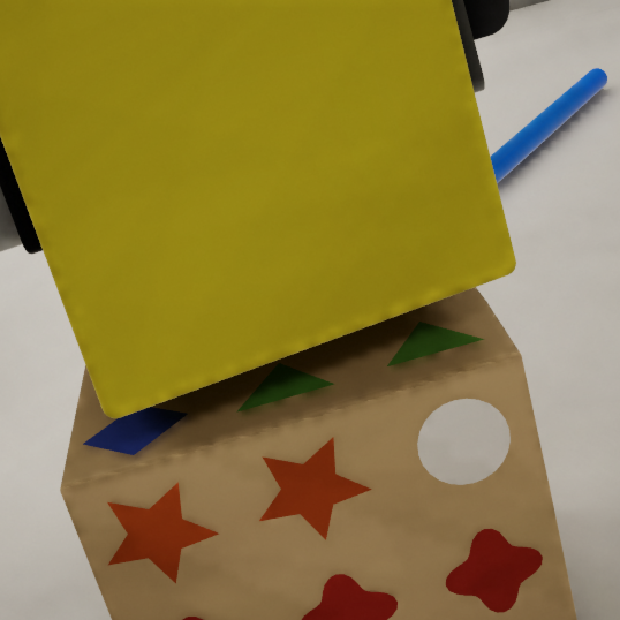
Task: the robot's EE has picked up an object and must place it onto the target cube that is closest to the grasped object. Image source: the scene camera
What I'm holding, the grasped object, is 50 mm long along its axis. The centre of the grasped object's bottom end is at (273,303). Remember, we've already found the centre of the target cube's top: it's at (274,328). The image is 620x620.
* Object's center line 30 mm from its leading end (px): (202,78)
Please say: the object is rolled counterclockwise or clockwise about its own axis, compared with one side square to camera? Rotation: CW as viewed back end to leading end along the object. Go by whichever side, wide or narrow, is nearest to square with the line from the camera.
Counterclockwise
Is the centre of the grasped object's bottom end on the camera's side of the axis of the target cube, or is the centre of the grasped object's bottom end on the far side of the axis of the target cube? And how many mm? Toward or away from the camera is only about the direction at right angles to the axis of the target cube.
Camera's side, 1 mm
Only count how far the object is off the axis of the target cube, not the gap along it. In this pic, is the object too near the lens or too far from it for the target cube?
Too near
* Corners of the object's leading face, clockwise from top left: (80,327), (386,219), (523,272), (108,426)
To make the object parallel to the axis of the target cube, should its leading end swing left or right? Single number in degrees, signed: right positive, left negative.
-2
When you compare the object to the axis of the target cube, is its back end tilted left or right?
Left
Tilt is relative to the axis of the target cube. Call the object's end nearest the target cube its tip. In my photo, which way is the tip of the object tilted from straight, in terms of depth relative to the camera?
Toward the camera
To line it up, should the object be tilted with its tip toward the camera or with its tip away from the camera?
Tilt it 6° with its tip away from the camera.
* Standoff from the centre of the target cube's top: 4 mm
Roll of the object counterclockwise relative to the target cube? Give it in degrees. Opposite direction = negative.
+11
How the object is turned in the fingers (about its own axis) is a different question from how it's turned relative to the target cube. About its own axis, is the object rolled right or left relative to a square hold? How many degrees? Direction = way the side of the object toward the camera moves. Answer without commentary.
Right, 10°
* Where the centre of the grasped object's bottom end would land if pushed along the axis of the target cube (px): (280,328)
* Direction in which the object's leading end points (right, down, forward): [0.28, 0.92, 0.29]
